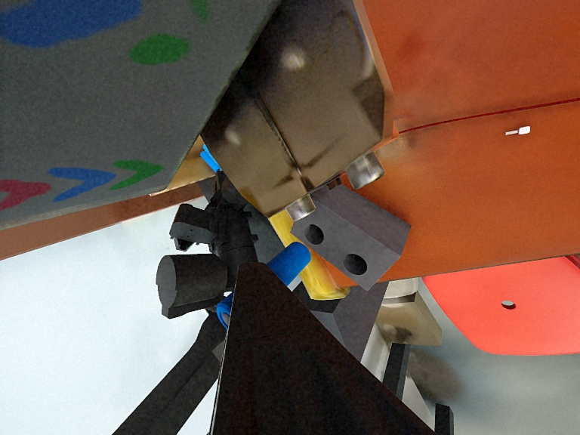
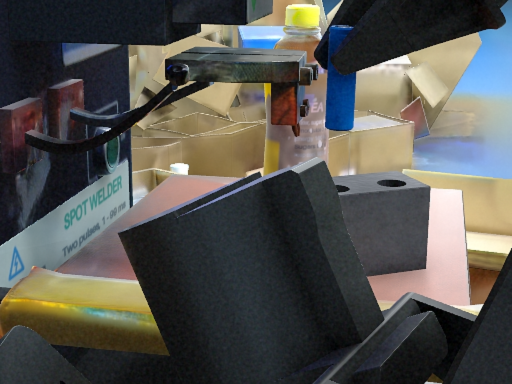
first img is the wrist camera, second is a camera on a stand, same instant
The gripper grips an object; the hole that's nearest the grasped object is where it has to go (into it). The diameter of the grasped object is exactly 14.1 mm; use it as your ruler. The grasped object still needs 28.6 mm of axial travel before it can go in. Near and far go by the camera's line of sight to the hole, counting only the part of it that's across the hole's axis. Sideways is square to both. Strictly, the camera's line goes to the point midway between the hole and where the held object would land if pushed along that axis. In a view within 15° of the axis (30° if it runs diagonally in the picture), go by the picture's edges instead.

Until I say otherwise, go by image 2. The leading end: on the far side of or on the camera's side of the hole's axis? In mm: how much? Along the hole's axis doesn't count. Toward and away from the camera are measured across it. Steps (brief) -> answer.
Image 2: leading end at (339, 128), hole at (334, 188)
Image 1: leading end at (300, 252), hole at (313, 234)
Let g be the gap along the axis, d the offset away from image 2's camera, and s the offset to the right in image 2
s ≈ 1.4 mm
In image 2 it looks 29.8 mm out along the axis: 0.97 g + 0.26 d = 29.8
In image 1 it looks 11.9 mm out along the axis: 0.64 g - 0.76 d + 0.12 s = 11.9
Solving: g = 28.4 mm, d = 8.5 mm
Answer: 8.5 mm to the far side
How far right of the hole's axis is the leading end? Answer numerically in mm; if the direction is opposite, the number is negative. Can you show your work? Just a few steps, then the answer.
Leading end at (339, 128), hole at (334, 188)
Gap along the axis ≈ 28.6 mm
Pushed straight in, it lands at (337, 184)
Its miss has a component of 2.8 px right
Scale that way ≈ 2.01 px/mm
Offset = 2.8 / 2.01 = 1.4 mm
Answer: 1.4
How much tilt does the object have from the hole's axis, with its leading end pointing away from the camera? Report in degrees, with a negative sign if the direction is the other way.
0
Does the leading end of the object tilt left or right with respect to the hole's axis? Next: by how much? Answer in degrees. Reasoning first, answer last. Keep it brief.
Leading end at (339, 128)
50 mm back along its center line: (344, 26)
If it were straight, that would be at (342, 26)
The difference has a component of 2.1 px right
At about 2.09 px/mm, that's 2.1 / 2.09 = 1.0 mm
Its rear end leans asin(1.0 / 50) = 1° that way, so its leading end points left
Answer: 1° left
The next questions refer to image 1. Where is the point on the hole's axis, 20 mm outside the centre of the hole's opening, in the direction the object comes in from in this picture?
(297, 248)
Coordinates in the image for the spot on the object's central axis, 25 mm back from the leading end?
(271, 279)
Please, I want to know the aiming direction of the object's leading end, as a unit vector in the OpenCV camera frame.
[0.56, -0.37, 0.74]
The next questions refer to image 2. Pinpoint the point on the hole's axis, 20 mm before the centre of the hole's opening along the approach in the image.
(335, 149)
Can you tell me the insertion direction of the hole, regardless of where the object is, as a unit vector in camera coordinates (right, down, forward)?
[-0.01, 0.97, 0.26]
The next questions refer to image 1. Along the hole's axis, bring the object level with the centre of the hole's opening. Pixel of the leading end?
(323, 231)
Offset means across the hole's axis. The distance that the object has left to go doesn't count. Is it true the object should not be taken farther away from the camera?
No
